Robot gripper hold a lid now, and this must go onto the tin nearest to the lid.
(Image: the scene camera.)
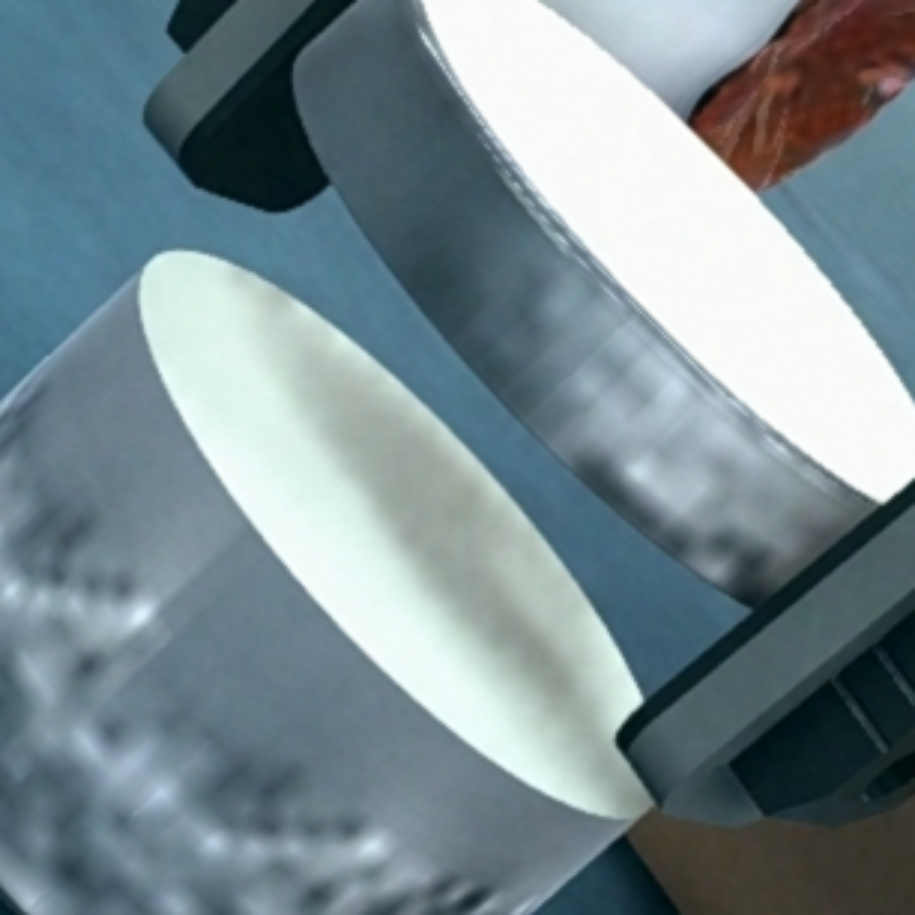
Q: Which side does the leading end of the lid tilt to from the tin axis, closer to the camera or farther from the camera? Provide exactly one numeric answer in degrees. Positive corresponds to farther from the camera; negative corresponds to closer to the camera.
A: 0

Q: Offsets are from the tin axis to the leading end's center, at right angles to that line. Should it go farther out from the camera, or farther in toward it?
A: Farther in toward the camera, 4.9 mm.

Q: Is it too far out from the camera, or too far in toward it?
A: Too far out from the camera, 4.9 mm.

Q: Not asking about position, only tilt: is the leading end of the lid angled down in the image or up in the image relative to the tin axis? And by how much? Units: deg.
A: down, 1 deg

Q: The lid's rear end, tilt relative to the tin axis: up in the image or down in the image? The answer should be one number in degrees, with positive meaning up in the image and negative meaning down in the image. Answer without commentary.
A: +1

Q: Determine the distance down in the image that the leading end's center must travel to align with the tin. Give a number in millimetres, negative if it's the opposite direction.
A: +2.5

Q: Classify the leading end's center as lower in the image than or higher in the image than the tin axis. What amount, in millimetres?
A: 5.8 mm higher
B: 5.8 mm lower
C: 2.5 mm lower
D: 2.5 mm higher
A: D

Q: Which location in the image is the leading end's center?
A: (572, 334)

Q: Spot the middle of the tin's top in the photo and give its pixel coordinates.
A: (405, 529)

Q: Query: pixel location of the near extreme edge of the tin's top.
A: (320, 607)

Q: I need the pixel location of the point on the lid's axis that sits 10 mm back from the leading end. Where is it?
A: (663, 249)

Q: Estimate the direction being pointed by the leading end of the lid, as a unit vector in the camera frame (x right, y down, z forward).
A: [-0.69, 0.66, 0.29]

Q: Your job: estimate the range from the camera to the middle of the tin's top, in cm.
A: 44.1 cm

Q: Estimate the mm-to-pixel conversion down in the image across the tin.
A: 12.7

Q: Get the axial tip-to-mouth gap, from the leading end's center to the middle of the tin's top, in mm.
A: 19.3 mm

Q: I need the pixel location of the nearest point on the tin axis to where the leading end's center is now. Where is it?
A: (582, 368)

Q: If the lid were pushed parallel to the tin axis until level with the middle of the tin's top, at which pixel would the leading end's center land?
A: (397, 494)
